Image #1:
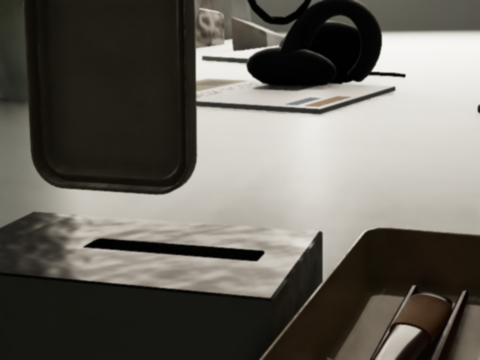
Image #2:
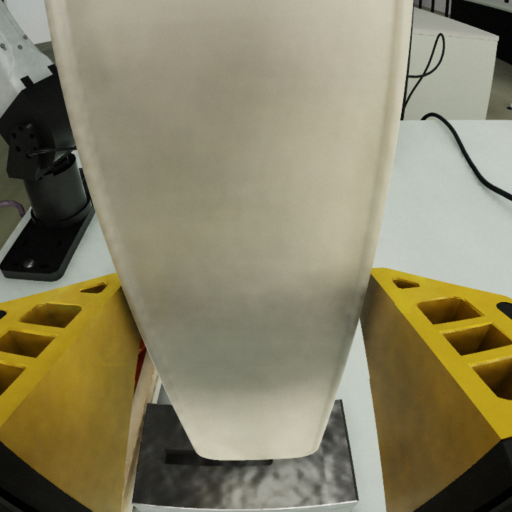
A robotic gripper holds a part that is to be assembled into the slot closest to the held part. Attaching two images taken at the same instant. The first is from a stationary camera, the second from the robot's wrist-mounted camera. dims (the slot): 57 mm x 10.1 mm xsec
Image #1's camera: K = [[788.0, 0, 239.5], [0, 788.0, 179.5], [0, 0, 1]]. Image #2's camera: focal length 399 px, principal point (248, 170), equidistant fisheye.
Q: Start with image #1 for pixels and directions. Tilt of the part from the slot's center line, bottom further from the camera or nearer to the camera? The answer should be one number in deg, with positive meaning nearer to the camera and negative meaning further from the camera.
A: +3
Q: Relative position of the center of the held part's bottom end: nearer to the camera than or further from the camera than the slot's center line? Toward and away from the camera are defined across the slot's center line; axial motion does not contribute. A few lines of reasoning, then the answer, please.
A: Image #1: bottom at (114, 190), slot at (173, 249)
Image #2: bottom at (257, 453), slot at (216, 457)
Let g be the gap along the axis, d the offset away from image #1's camera, and s the offset to the right in image #1
s ≈ -17.1 mm
In image #1 it looks 19.5 mm out along the axis: 0.95 g + 0.31 d + 0.01 s = 19.5
In image #2 it looks -3.6 mm out along the axis: 0.35 g - 0.93 d - 0.13 s = -3.6
Solving: g = 16.6 mm, d = 12.5 mm
=> Further
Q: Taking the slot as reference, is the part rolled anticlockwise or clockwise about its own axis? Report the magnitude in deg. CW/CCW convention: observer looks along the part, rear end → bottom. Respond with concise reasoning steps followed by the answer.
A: Across its bottom, its midline runs from (55, 186) to (177, 193)
Matched to the slot, that would run from (55, 186) to (177, 193)
So it's rolled about 0°
=> 0°
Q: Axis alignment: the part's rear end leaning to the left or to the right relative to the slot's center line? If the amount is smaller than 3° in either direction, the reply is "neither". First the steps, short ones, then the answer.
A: Bottom at (114, 190)
30 mm back along its center line: (111, 94)
If it were straight, that would be at (108, 95)
The difference has a component of 2.8 px to the right
At about 3.29 px/mm, that's 2.8 / 3.29 = 0.9 mm
Its rear end leans asin(0.9 / 30) = 2° that way, so its bottom points to the left
=> neither
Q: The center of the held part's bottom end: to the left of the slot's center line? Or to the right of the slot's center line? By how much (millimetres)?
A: Left, 17.1 mm
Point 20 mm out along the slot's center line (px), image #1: (170, 185)
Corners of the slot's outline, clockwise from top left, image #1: (82, 247), (97, 237), (266, 250), (257, 261)
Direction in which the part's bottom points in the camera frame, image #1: [0.00, 0.98, 0.17]
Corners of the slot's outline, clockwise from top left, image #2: (162, 446), (272, 447), (273, 465), (160, 463)
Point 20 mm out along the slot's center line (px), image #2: (212, 443)
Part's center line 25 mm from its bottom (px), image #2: (255, 437)
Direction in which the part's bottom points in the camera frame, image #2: [0.04, 0.84, 0.54]
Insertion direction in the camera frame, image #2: [0.04, 0.87, 0.48]
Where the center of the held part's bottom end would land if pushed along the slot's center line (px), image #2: (257, 464)
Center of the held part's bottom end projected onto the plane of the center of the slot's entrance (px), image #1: (117, 240)
